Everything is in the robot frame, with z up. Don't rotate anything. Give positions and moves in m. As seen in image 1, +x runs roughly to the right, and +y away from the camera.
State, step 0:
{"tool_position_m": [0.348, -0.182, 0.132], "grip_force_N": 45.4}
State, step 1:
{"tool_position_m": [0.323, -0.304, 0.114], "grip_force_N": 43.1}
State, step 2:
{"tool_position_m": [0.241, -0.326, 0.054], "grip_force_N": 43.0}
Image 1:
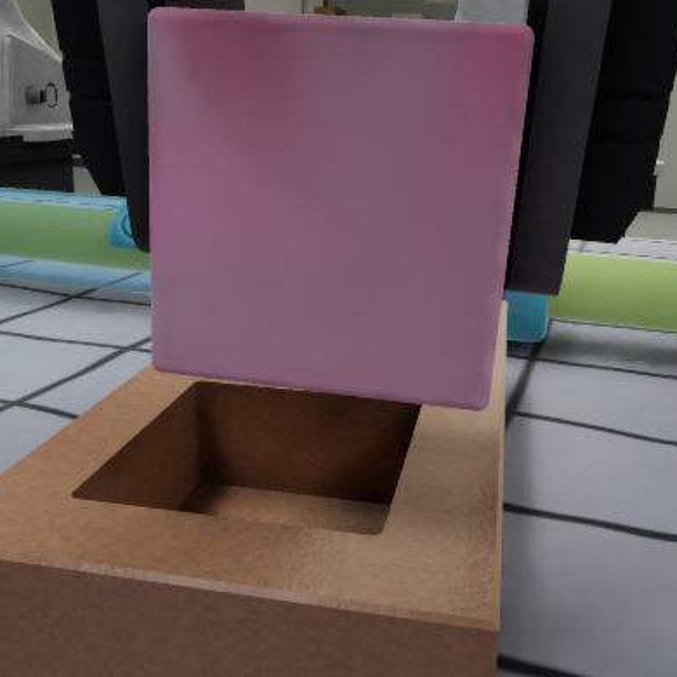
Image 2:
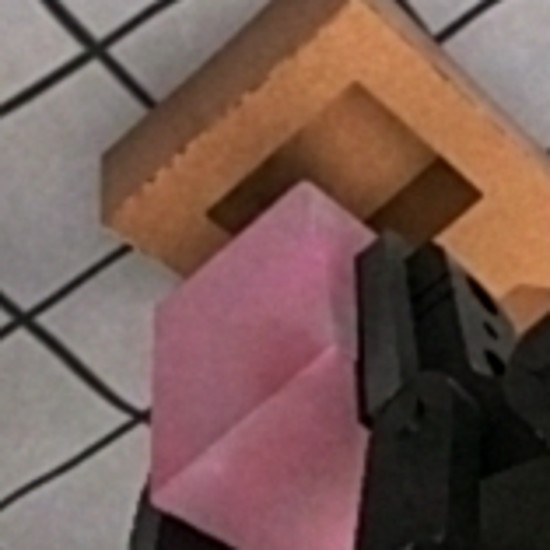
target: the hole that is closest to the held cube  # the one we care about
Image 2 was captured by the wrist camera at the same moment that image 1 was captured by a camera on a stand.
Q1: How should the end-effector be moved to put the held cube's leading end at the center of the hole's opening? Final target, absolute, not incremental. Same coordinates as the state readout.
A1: [0.232, -0.319, 0.037]
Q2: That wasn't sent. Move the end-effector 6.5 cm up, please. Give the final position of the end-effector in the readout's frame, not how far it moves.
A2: [0.241, -0.326, 0.119]
